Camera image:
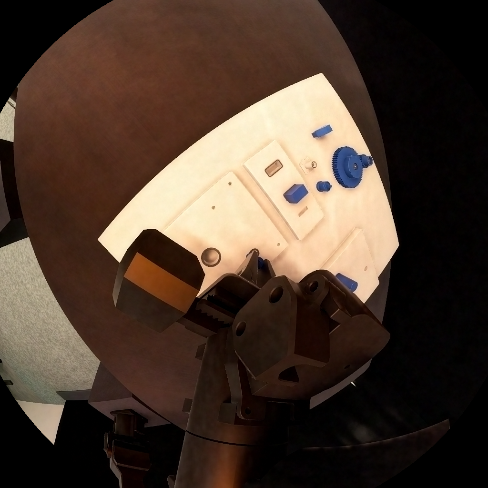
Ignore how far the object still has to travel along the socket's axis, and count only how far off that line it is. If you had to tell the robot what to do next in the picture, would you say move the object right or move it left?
I'd say move it right.
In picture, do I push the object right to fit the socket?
Yes
